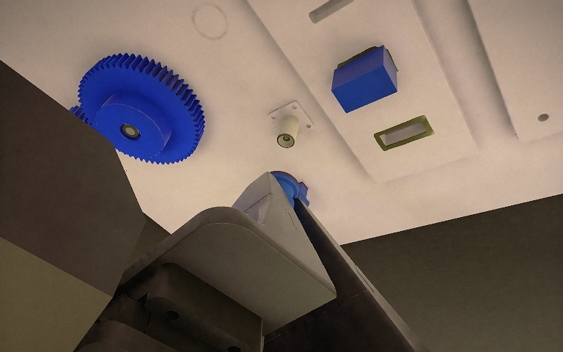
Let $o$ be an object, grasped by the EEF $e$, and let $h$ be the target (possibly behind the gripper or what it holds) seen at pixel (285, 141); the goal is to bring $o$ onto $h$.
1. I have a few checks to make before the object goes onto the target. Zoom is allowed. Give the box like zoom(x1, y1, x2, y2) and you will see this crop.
zoom(240, 80, 380, 220)
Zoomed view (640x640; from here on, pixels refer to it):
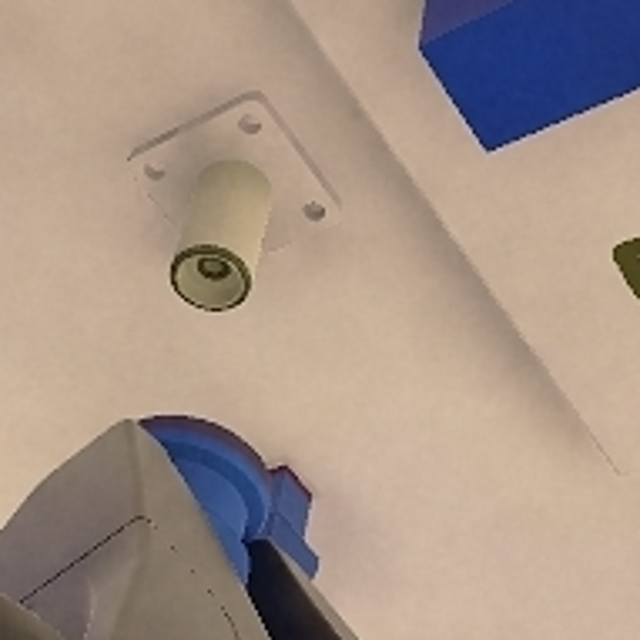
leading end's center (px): [189, 470]
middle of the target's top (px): [209, 281]
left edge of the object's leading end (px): [106, 448]
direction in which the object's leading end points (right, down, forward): [0.19, -0.70, 0.68]
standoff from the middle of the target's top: 31.8 mm

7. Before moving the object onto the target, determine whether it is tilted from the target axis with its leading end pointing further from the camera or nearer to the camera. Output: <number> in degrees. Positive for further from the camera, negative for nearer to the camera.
0

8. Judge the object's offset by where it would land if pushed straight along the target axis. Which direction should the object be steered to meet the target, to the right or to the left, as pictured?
It should be steered to the left.

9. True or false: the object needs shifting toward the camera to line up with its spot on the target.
False
